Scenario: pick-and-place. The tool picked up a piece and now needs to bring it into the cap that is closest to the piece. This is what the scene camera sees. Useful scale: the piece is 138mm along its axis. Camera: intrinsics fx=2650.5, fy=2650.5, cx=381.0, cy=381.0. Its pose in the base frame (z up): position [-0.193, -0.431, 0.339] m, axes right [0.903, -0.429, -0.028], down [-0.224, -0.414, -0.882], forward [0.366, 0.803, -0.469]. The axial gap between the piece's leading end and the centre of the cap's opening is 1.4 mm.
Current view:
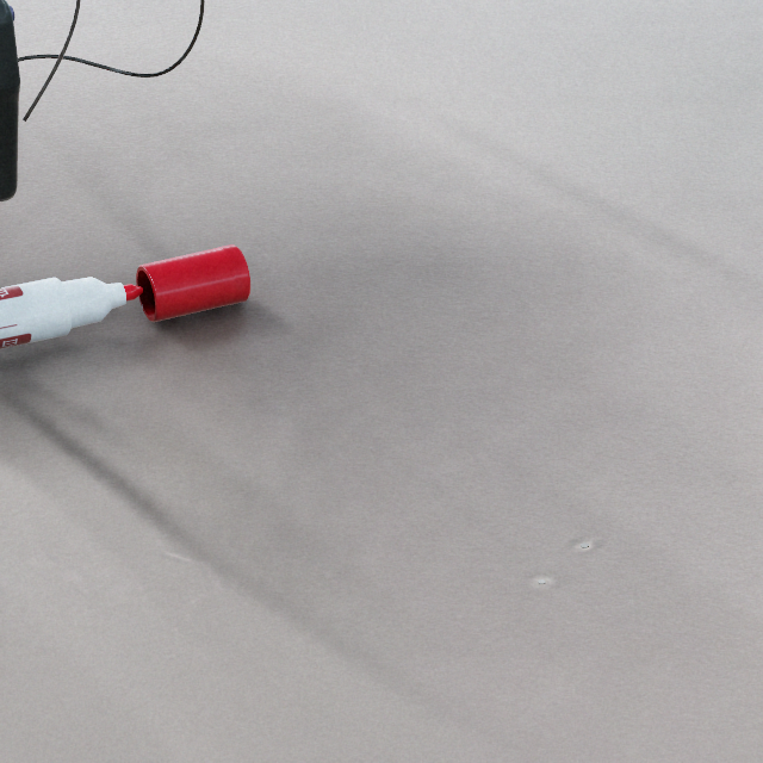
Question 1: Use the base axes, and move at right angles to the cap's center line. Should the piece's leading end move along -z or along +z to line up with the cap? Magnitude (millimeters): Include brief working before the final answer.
Move down in the image ≈ 1.4 mm, along [0.00, -0.46, -0.89]
Move farther from the camera ≈ 1.4 mm, along [0.00, 0.89, -0.46]
z: 1.4 × -0.89 + 1.4 × -0.46 = -1.9 mm
So: 1.9 mm -z
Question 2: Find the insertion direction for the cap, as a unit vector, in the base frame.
[1.00, 0.00, 0.00]
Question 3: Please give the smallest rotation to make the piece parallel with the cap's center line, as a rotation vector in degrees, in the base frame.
[0, -2, 0]
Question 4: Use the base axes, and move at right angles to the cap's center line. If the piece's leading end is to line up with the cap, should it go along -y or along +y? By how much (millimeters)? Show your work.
Move down in the image ≈ 1.4 mm, along [0.00, -0.46, -0.89]
Move farther from the camera ≈ 1.4 mm, along [0.00, 0.89, -0.46]
y: 1.4 × -0.46 + 1.4 × 0.89 = 0.6 mm
So: 0.6 mm +y
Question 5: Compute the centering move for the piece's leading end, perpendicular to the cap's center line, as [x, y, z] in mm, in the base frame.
[0.0, 0.7, -1.9]
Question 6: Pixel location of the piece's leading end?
(142, 289)
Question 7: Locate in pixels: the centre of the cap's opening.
(146, 293)
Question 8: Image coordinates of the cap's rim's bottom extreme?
(151, 317)
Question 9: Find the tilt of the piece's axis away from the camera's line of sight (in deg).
72
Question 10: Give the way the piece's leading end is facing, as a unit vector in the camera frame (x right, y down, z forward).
[0.90, -0.20, 0.38]
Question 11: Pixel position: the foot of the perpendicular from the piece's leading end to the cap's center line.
(141, 294)
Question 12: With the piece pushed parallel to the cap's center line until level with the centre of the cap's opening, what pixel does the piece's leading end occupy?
(146, 288)
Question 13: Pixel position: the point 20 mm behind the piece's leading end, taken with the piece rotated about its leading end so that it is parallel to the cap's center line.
(75, 304)
